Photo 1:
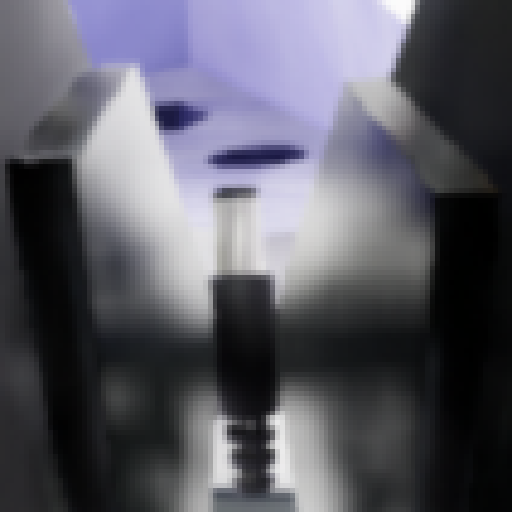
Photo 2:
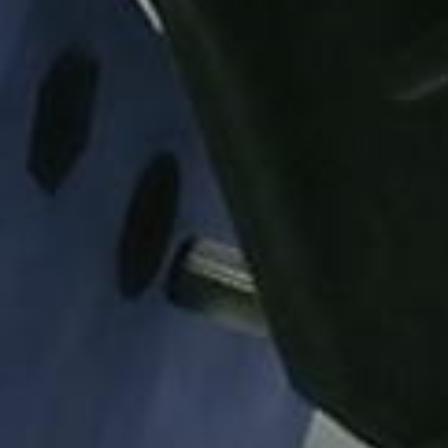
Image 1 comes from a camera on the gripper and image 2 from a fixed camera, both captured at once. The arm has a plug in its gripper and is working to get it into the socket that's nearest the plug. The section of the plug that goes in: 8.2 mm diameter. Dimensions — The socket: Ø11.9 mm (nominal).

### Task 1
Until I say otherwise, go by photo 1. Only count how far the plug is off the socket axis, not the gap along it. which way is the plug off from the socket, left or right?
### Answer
left
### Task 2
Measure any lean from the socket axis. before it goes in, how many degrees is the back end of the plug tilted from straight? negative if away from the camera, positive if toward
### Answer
-6°
